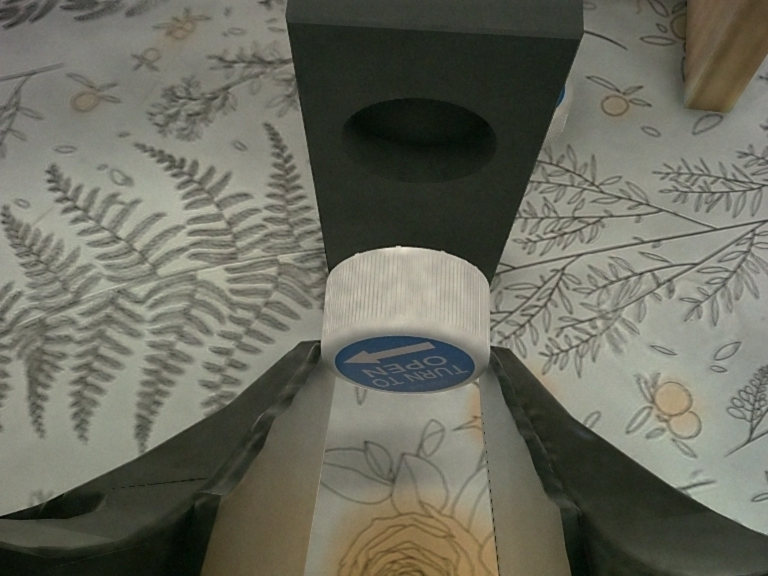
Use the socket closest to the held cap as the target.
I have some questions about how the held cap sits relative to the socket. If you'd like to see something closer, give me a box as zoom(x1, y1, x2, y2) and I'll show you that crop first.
zoom(120, 0, 590, 470)
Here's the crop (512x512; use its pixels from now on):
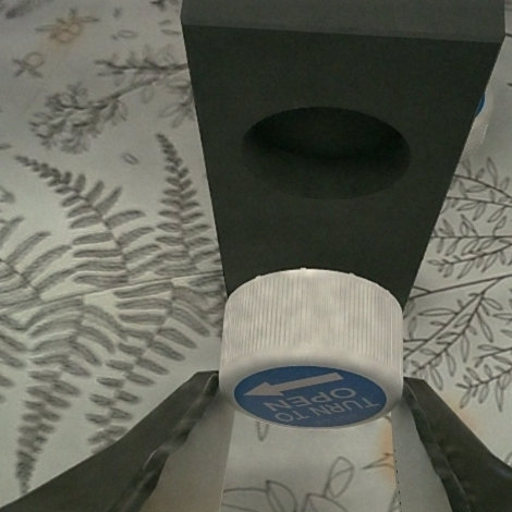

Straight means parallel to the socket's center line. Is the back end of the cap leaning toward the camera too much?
Yes

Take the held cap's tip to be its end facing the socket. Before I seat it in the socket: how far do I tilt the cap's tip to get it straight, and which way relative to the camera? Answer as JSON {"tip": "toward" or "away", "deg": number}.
{"tip": "toward", "deg": 8}

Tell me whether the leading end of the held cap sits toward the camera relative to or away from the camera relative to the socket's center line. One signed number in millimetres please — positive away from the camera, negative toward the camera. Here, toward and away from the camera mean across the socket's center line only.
-0.3

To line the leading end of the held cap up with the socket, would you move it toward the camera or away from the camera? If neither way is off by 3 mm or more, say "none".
none

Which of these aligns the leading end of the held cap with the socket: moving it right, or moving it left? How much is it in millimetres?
right, 0.3 mm
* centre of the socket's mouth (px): [324, 157]
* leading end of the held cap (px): [313, 315]
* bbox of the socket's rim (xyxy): [239, 107, 410, 199]

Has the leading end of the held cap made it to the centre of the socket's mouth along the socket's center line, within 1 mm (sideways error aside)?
no
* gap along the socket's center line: 31.3 mm
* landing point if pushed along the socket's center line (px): [323, 156]
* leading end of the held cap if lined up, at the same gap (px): [315, 315]
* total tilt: 8°
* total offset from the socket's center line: 0.4 mm
